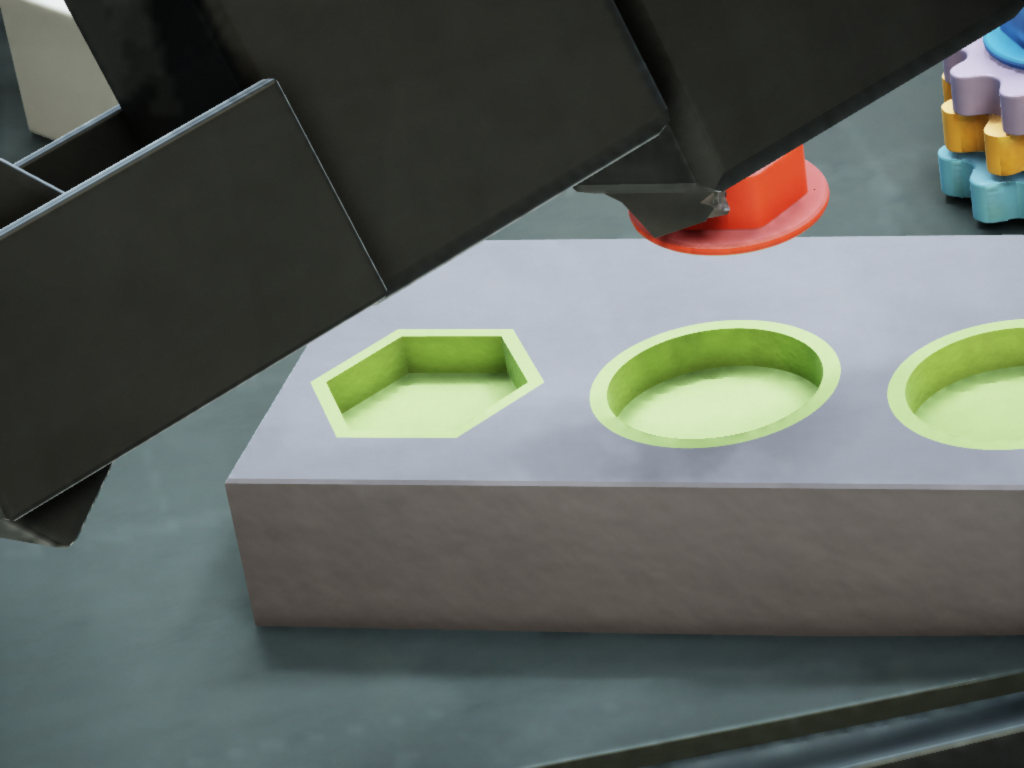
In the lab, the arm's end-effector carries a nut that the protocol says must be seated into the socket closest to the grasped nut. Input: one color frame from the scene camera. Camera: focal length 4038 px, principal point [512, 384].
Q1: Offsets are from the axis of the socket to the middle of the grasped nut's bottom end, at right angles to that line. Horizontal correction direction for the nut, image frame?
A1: left
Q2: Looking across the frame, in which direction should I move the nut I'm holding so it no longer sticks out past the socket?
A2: To the left.
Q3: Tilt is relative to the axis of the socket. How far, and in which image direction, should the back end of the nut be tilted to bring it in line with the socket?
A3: 2° to the left
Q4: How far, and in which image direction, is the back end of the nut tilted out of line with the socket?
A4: 2° to the right
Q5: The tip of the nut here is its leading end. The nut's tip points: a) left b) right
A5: a
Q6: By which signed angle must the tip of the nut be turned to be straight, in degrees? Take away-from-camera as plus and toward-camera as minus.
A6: -3°
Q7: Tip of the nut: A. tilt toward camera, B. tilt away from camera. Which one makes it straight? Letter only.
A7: A
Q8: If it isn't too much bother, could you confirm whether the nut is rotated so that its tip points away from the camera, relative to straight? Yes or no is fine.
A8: Yes
